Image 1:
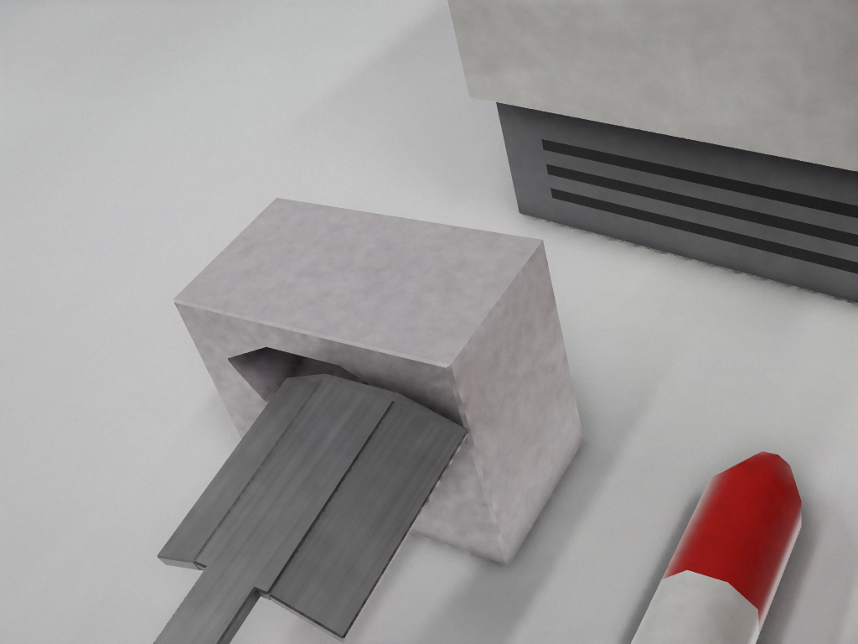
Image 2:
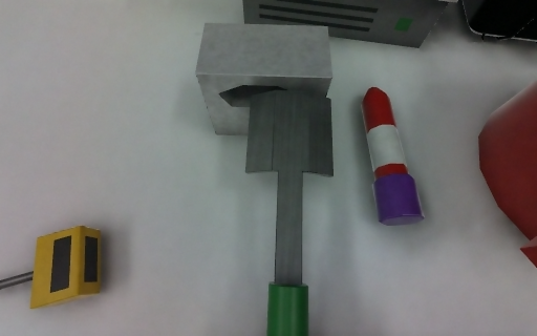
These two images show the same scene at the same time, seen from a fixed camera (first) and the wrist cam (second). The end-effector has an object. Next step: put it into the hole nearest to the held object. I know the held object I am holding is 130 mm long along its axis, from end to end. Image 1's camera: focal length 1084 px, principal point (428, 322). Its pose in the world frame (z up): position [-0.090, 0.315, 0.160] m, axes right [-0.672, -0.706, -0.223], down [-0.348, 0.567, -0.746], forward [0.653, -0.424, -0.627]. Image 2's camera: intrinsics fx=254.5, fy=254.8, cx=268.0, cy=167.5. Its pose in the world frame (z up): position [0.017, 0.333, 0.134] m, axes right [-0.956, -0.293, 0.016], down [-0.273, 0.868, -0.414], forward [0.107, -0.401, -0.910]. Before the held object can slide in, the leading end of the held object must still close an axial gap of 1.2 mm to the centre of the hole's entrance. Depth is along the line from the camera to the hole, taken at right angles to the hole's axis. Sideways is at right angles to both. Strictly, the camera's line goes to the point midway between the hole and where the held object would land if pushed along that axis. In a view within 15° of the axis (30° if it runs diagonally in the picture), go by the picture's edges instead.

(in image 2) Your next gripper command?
Swing the object's tail end 7.1° nearer to the camera, pivoting on its leading end. Shift the object 14 mm to the left. Then push it straight in.
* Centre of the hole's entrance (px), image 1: (315, 388)
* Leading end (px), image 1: (375, 407)
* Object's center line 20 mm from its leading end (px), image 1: (311, 503)
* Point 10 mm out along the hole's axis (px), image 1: (282, 428)
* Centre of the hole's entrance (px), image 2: (260, 97)
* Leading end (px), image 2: (290, 98)
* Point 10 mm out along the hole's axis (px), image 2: (259, 114)
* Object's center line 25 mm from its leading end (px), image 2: (289, 147)
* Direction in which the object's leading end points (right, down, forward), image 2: [0.04, -0.95, 0.30]
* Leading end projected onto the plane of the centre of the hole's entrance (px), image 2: (290, 96)
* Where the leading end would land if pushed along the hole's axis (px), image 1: (379, 402)
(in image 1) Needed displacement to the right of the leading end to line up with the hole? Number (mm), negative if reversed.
-10
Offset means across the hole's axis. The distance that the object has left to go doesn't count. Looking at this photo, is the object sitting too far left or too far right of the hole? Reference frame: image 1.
It's sitting too far right.
